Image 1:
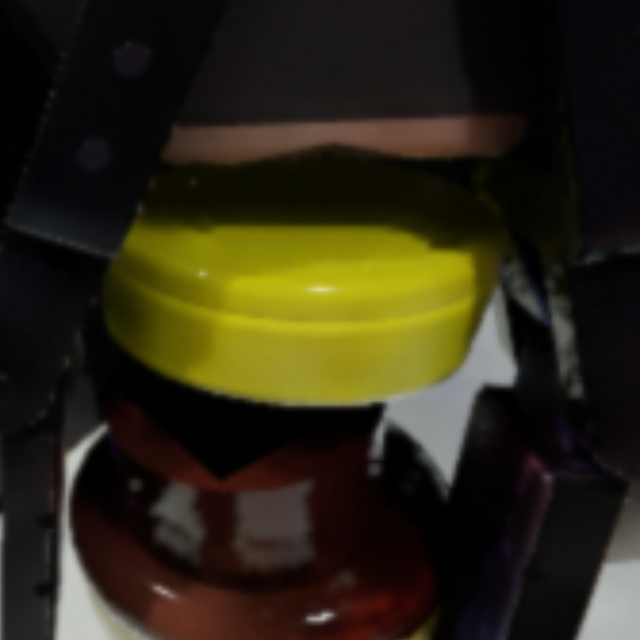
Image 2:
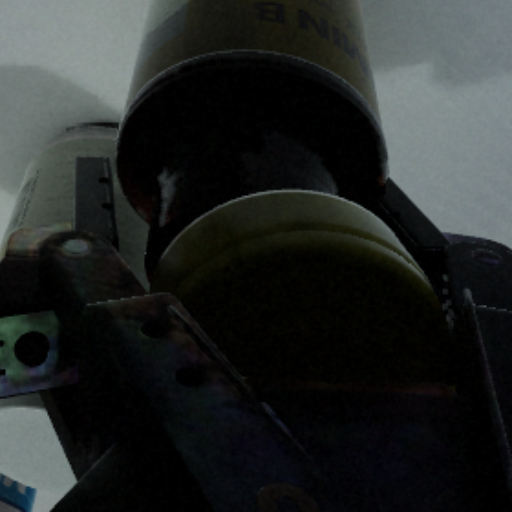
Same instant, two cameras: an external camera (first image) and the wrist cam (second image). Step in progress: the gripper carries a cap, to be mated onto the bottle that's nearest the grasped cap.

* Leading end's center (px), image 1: [272, 315]
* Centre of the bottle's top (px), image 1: [234, 390]
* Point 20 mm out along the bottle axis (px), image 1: [224, 272]
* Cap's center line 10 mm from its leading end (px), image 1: [285, 241]
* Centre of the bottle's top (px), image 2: [242, 274]
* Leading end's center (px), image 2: [278, 301]
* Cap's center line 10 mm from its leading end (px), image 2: [295, 348]
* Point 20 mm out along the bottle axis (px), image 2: [238, 382]
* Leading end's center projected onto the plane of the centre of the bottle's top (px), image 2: [278, 260]
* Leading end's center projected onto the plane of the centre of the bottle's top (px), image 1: [274, 361]
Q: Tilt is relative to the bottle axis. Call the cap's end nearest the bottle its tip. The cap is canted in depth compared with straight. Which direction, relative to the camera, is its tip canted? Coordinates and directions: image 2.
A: Away from the camera
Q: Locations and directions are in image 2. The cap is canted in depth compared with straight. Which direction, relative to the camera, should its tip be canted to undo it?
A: Toward the camera
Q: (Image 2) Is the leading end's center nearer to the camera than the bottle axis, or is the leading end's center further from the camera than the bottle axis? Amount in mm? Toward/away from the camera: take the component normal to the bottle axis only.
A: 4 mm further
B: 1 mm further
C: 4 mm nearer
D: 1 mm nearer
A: C
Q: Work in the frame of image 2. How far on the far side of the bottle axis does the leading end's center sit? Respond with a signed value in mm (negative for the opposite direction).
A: -4
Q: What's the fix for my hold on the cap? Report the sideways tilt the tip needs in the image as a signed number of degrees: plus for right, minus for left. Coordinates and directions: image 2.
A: 12°
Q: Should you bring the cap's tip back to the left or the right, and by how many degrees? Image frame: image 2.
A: The right, 12°
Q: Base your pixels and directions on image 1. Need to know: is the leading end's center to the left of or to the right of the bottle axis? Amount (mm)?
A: Right, 5 mm
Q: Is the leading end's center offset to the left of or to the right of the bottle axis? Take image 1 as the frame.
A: Right
